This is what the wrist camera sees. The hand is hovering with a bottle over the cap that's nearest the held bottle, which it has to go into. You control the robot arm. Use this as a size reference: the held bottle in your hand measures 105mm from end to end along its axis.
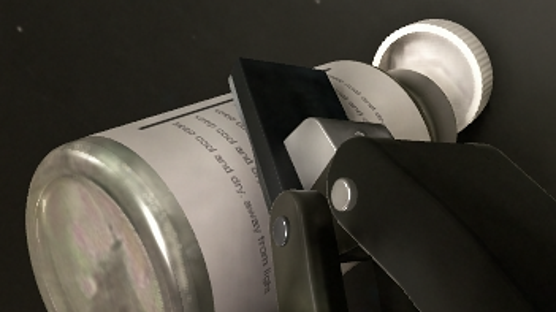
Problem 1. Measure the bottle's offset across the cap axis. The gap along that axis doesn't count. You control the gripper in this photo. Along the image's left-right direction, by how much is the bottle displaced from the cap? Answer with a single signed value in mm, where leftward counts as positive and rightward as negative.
-0.9 mm
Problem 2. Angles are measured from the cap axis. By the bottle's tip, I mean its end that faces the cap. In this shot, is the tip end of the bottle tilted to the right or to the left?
It's tilted to the right.
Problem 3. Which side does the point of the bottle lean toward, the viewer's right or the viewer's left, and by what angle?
The viewer's right, 10°
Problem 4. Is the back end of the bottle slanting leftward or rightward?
It slants leftward.
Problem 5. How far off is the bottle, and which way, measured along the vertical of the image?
9.1 mm toward the bottom
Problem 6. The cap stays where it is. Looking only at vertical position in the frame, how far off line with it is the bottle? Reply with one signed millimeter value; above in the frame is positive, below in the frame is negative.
-9.1 mm
